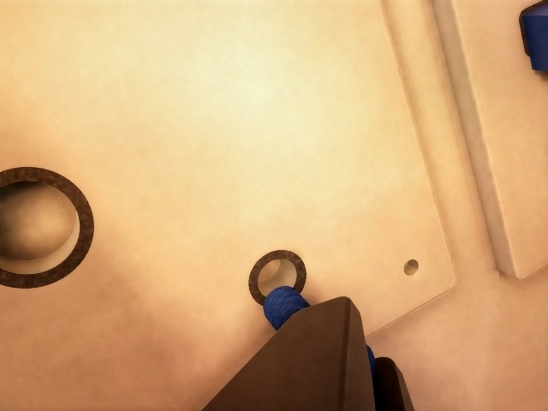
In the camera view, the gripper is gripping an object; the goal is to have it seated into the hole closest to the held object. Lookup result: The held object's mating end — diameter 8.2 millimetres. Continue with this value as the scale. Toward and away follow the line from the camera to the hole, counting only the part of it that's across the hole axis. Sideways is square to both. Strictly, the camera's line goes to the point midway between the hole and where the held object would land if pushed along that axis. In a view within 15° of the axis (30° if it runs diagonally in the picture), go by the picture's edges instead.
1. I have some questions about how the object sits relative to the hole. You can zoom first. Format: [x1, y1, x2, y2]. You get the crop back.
[220, 200, 360, 340]
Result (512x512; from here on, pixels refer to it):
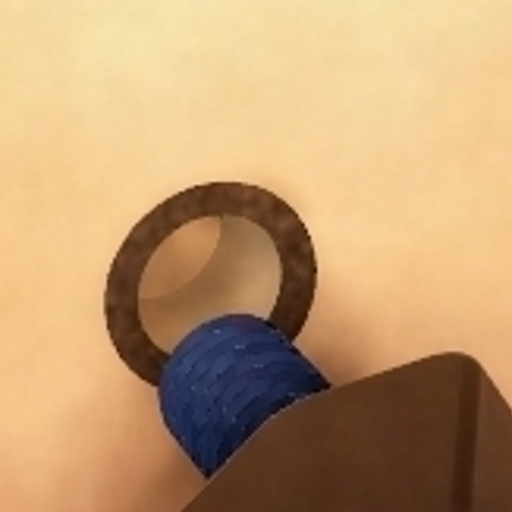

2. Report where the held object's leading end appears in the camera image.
[224, 379]

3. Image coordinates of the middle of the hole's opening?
[212, 289]

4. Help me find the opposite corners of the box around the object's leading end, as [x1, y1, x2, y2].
[154, 310, 292, 447]

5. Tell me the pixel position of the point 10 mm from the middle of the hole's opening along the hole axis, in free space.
[282, 360]

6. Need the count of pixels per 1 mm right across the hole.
18.0

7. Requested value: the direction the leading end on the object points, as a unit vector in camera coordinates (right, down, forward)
[-0.35, -0.29, 0.89]

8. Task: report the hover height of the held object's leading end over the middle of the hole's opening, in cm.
0.23 cm

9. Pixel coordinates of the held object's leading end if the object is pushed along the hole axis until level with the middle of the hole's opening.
[209, 363]

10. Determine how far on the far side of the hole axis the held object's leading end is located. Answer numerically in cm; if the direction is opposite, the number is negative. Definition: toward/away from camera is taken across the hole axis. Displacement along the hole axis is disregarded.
0.33

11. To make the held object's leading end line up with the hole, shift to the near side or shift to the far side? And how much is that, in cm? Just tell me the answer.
near side, 0.33 cm

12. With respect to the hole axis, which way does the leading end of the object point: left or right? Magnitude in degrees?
right, 1°

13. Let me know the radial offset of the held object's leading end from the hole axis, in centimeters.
0.44 cm
